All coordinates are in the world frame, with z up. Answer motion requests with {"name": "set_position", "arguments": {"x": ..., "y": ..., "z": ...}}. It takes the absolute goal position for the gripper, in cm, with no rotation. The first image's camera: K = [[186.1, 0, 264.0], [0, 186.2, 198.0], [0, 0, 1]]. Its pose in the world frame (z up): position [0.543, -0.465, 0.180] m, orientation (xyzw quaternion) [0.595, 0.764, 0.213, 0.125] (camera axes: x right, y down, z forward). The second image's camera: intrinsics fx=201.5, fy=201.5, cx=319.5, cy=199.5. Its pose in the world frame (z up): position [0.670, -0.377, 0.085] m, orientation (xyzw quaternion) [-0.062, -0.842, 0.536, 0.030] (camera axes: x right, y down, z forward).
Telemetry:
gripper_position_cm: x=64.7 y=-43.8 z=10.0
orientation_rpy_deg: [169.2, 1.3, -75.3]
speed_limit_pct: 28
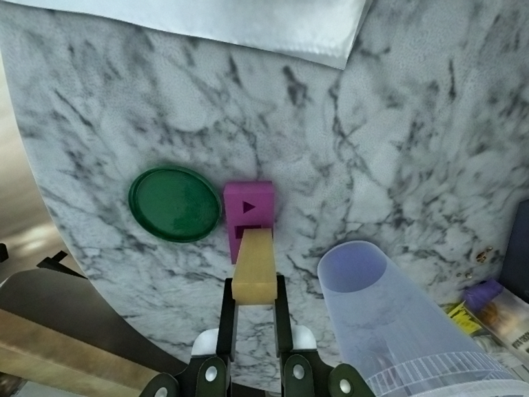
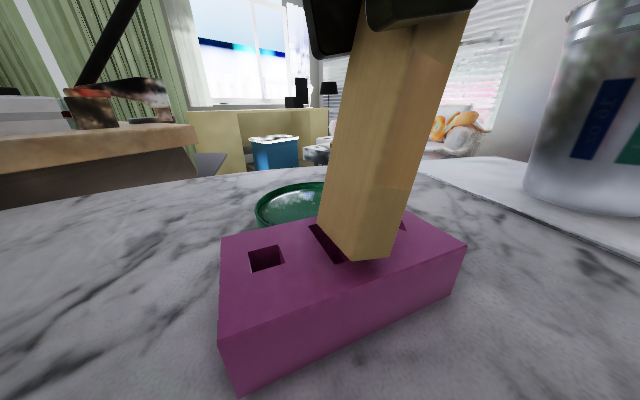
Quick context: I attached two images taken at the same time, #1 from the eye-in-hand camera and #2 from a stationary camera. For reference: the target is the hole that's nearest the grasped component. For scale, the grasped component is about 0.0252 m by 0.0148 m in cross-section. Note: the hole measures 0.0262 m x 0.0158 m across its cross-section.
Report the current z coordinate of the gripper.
10.0
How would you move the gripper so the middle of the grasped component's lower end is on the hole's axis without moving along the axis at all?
{"name": "set_position", "arguments": {"x": 64.9, "y": -44.7, "z": 10.0}}
